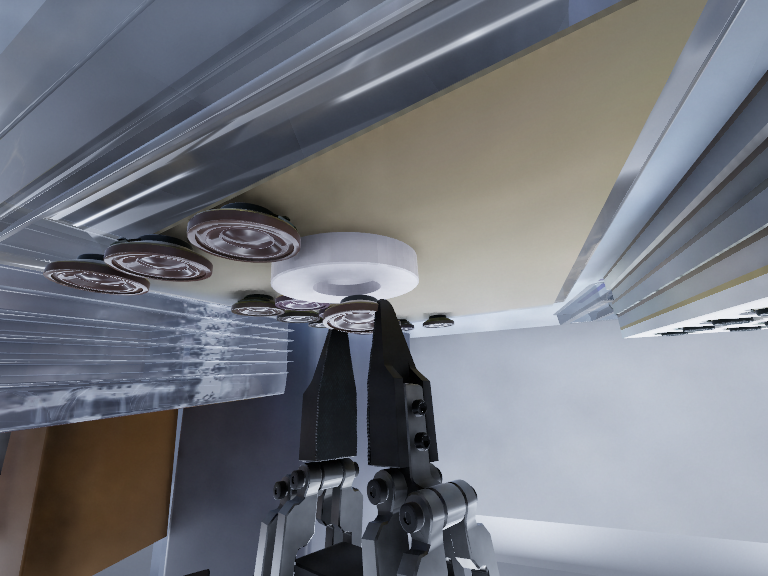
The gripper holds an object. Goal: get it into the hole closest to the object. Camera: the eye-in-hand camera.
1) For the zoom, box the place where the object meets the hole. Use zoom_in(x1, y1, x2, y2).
zoom_in(250, 200, 440, 390)
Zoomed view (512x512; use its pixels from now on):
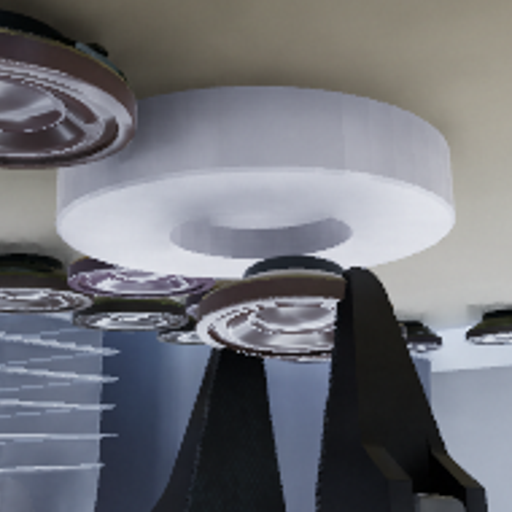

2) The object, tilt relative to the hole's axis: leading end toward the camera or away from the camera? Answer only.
Away

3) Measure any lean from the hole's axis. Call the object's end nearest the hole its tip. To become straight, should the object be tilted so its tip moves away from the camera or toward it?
It should be tilted so its tip moves toward the camera.

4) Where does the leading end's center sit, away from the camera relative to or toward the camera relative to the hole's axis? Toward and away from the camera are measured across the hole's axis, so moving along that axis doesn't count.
Toward

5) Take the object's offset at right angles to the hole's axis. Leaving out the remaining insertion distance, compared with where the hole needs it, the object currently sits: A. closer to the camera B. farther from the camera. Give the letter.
A

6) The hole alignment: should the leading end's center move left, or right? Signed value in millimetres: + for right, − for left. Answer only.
-5.7

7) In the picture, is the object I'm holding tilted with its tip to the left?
No
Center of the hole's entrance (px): (261, 237)
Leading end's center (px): (295, 273)
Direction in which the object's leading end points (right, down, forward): [-0.04, -0.91, 0.42]
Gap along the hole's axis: 8.3 mm
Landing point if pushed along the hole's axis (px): (293, 227)
